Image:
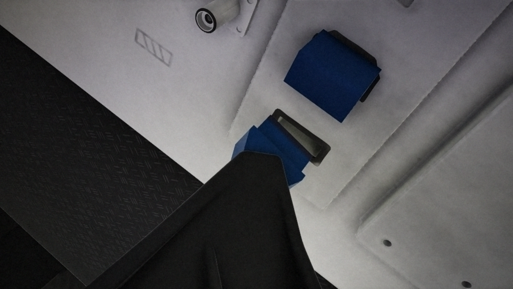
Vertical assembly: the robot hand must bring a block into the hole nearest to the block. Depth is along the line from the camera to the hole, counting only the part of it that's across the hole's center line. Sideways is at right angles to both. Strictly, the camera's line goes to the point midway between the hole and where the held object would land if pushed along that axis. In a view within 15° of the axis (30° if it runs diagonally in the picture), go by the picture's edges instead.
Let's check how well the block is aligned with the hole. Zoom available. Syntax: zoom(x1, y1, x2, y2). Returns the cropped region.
zoom(200, 0, 390, 190)
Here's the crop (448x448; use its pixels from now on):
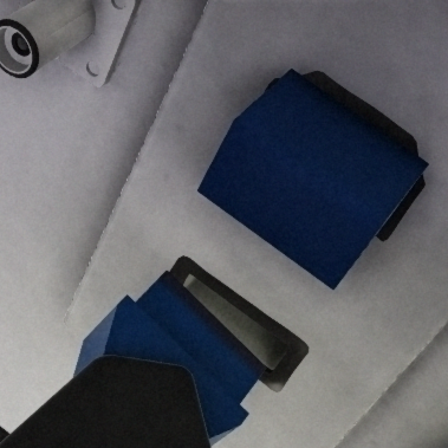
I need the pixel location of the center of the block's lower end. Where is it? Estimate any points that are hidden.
[204, 330]
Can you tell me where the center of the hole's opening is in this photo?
[229, 324]
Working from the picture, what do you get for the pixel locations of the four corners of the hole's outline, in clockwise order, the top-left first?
[188, 271], [290, 347], [270, 375], [171, 301]
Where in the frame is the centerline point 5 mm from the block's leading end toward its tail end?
[186, 351]
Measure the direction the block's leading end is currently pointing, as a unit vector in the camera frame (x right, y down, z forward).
[0.51, -0.55, 0.67]
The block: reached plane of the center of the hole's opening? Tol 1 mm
No
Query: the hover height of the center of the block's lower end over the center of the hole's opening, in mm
19.6 mm
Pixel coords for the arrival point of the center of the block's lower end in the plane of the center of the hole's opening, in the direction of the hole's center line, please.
[268, 257]
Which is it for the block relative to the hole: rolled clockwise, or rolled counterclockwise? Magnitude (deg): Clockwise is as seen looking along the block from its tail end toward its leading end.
Clockwise, 12 degrees
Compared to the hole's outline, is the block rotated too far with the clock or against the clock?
with
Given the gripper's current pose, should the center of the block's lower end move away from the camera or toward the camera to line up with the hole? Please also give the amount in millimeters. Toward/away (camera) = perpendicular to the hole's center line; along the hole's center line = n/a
Away, 15.5 mm
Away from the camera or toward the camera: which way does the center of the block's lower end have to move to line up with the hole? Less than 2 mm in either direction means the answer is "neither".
Away
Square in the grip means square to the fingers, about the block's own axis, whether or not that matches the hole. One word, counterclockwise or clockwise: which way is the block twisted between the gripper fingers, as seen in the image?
clockwise
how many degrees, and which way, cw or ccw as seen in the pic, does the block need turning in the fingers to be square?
6° ccw
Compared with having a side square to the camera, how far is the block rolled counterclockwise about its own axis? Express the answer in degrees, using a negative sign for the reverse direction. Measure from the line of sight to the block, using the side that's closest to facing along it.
-5
